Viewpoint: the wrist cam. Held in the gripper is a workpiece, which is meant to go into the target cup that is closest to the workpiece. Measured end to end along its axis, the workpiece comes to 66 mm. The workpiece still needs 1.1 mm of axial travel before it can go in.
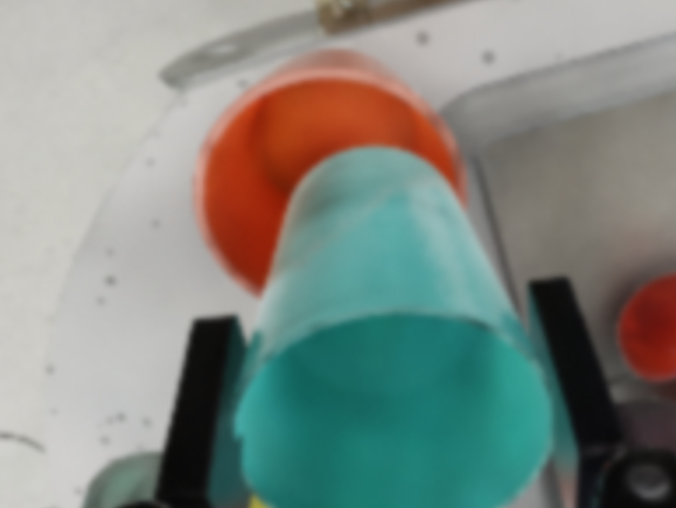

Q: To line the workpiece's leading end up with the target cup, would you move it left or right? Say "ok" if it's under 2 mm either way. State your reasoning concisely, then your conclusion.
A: Leading end at (373, 223), target cup at (329, 202)
Gap along the axis ≈ 1.1 mm
Pushed straight in, it lands at (372, 221)
Its miss has a component of 42.7 px right
Scale that way ≈ 4.73 px/mm
Offset = 42.7 / 4.73 = 9.0 mm
So: left
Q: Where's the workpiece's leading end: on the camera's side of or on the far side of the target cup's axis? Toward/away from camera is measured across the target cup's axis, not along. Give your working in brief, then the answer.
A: Leading end at (373, 223), target cup at (329, 202)
Gap along the axis ≈ 1.1 mm
Pushed straight in, it lands at (372, 221)
Its miss has a component of 20.0 px away from the camera
Scale that way ≈ 4.26 px/mm
Offset = 20.0 / 4.26 = 4.7 mm
So: far side
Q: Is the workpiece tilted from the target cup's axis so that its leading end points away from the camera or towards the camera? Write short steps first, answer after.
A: If it were straight, the workpiece would be seen about 27° from end-on
It's seen about 29° from end-on
Its rear end leans 29 - 27 = 2° away from the camera, so its leading end points towards the camera
So: towards
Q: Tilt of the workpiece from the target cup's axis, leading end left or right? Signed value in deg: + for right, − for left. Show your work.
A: Leading end at (373, 223)
50 mm back along its center line: (387, 374)
If it were straight, that would be at (382, 364)
The difference has a component of 5.1 px right
At about 6.27 px/mm, that's 5.1 / 6.27 = 0.8 mm
Its rear end leans asin(0.8 / 50) = 1° that way, so its leading end points left
So: -1
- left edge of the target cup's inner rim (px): (202, 203)
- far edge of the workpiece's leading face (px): (372, 296)
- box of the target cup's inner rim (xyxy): [203, 78, 457, 310]
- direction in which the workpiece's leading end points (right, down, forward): [-0.06, -0.45, 0.89]
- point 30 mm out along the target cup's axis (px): (326, 273)
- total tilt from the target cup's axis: 3 deg
